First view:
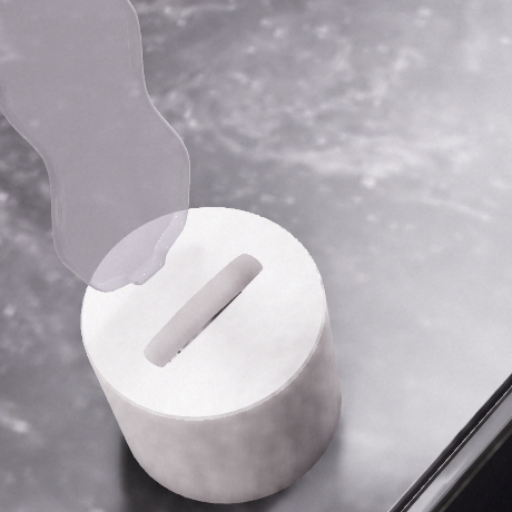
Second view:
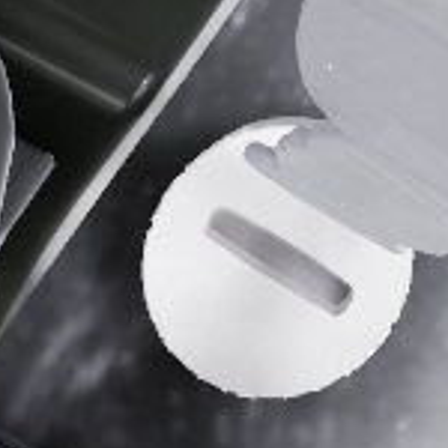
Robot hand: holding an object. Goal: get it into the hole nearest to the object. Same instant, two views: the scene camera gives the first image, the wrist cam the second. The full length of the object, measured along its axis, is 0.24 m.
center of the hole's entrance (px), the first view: (202, 308)
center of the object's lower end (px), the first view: (149, 276)
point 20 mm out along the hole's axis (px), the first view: (182, 243)
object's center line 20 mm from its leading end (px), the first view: (116, 191)
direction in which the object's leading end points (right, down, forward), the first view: [0.12, 0.54, 0.83]
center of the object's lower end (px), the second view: (311, 195)
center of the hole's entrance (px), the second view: (279, 260)
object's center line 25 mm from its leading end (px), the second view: (339, 191)
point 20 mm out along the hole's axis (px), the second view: (275, 280)
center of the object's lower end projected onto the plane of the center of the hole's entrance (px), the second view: (311, 195)
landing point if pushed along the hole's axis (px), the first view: (150, 280)
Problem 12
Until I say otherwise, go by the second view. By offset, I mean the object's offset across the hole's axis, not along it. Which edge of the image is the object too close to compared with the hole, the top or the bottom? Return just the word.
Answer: top
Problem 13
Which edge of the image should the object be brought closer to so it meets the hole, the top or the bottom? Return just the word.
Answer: bottom
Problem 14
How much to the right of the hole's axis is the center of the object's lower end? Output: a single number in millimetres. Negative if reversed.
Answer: 4.5
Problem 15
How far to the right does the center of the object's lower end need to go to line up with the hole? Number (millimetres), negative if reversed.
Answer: -4.5
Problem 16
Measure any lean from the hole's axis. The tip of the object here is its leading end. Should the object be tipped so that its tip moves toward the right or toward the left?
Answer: Its tip should move toward the right.
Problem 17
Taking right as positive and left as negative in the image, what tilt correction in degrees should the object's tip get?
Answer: 9°
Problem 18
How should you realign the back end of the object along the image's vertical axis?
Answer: Tilt it down
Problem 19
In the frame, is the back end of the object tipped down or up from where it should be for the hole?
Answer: up
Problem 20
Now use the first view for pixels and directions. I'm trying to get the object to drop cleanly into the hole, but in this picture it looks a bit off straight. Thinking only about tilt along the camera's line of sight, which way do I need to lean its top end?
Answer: Toward the camera
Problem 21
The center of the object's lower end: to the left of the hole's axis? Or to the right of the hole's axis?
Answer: left
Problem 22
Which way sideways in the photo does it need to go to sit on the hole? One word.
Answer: right
